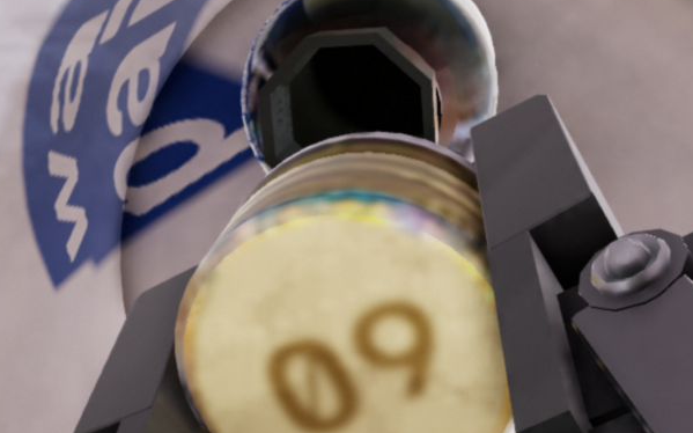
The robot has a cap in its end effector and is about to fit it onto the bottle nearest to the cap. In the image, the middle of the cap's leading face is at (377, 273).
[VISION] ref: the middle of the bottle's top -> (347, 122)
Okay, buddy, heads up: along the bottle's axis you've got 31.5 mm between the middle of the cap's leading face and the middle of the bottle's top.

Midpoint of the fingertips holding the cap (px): (373, 269)
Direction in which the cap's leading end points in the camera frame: [0.09, -0.28, 0.95]
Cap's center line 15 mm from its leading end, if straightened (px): (360, 331)
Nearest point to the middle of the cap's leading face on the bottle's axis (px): (307, 172)
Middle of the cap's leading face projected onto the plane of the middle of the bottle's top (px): (399, 198)

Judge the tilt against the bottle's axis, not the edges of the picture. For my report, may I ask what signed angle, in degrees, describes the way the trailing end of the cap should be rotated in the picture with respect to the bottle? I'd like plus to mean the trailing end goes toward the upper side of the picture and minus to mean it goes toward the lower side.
+7°

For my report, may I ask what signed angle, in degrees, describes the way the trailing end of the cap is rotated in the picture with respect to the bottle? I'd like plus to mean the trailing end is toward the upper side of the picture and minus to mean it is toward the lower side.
-7°

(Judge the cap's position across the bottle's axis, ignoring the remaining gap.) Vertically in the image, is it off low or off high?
Low

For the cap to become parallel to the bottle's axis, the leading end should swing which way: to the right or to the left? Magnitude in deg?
Left, 1°
